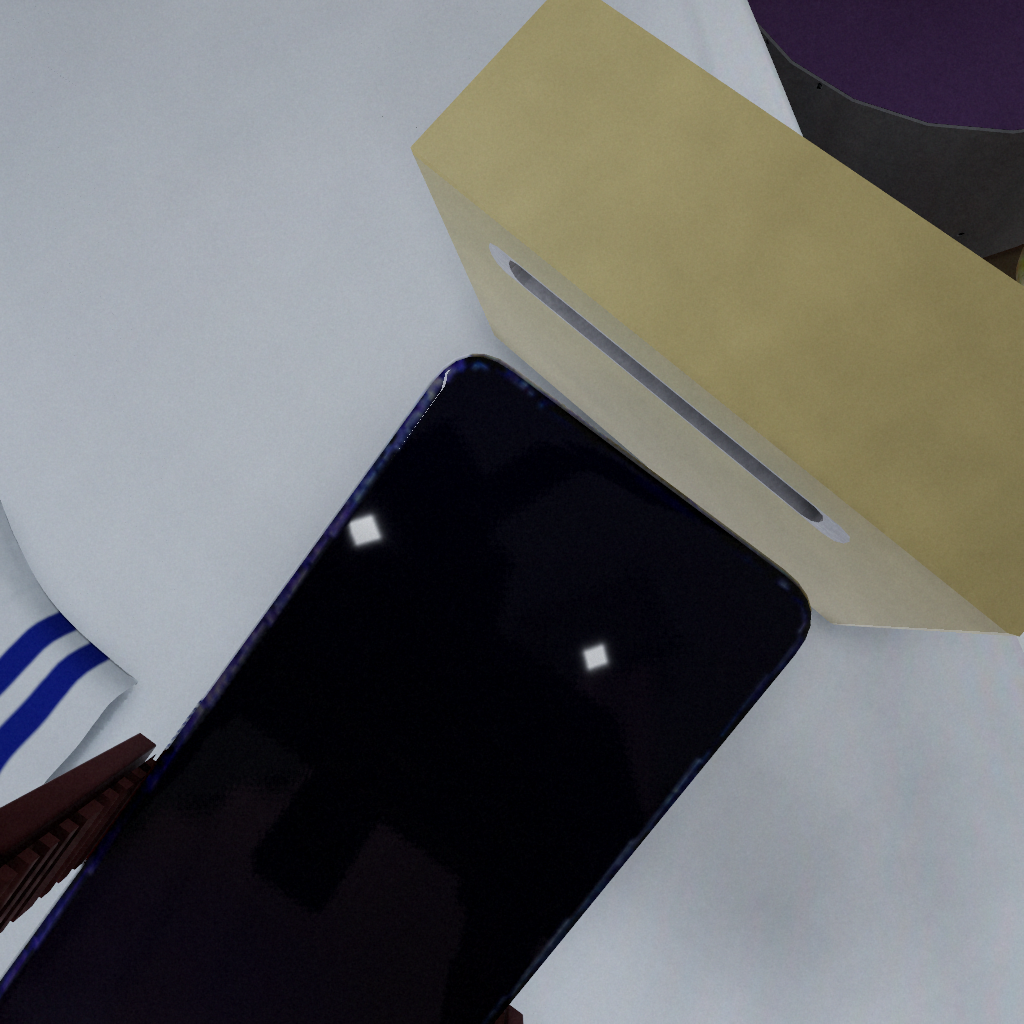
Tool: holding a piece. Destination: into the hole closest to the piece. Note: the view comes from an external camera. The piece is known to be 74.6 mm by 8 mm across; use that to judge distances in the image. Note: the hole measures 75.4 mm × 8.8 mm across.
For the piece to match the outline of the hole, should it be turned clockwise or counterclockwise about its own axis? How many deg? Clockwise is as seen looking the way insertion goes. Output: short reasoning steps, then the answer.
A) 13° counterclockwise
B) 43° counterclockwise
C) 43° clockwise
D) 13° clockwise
Across its leading end, its midline runs from (488, 347) to (811, 590)
Matched to the hole, that would run from (495, 357) to (826, 596)
So it's rolled about 13° clockwise
=> A

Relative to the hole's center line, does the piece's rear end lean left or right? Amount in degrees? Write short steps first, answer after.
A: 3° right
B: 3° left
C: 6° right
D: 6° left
Leading end at (650, 469)
50 mm back along its center line: (469, 705)
If it were straight, that would be at (443, 693)
The difference has a component of 28.9 px right
At about 6.03 px/mm, that's 28.9 / 6.03 = 4.8 mm
Its rear end leans asin(4.8 / 50) = 6° that way, so its leading end points left
=> C

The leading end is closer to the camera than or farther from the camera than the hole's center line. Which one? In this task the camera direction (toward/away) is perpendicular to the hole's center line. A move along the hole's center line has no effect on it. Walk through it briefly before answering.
Leading end at (650, 469), hole at (655, 386)
Gap along the axis ≈ 14.7 mm
Pushed straight in, it lands at (711, 403)
Its miss has a component of 24.2 px closer to the camera
Scale that way ≈ 1.71 px/mm
Offset = 24.2 / 1.71 = 14.2 mm
=> closer

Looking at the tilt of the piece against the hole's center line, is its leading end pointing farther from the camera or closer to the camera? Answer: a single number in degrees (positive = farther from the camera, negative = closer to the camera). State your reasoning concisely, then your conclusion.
If it were straight, the piece would be seen about 79° from end-on
It's seen about 85° from end-on
Its rear end leans 85 - 79 = 6° farther from the camera, so its leading end points closer to the camera
=> -6

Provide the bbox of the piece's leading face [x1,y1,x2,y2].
[488, 347, 812, 591]

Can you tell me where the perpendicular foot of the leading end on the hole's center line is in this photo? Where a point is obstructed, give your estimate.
(601, 444)
